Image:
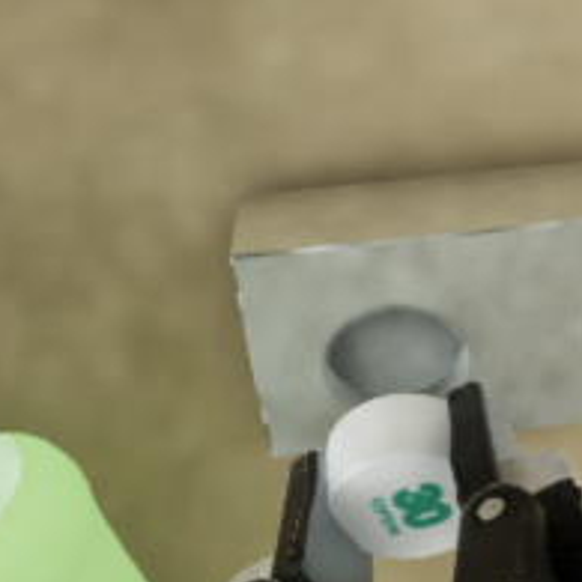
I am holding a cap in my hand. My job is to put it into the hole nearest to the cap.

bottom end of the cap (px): (404,450)
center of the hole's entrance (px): (395,366)
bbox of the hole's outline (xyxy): [321, 305, 468, 422]
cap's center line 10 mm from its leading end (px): (408,487)
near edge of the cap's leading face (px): (396,393)
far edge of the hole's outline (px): (402,422)
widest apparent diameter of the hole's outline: 148 px
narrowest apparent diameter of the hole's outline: 117 px
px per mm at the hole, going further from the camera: 3.8
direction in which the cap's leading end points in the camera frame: [-0.15, -0.45, 0.88]
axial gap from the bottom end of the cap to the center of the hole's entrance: 22 mm
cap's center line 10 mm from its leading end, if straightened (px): (408,485)
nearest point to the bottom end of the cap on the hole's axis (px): (404,435)
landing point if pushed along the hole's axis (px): (395,381)
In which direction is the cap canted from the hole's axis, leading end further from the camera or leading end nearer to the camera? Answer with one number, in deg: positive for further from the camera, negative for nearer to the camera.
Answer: -2.1
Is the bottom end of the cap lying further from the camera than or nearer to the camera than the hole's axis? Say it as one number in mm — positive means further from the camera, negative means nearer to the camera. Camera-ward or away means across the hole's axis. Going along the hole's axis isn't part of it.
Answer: +4
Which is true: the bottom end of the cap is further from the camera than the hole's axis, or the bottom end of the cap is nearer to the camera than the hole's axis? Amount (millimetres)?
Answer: 4 mm further
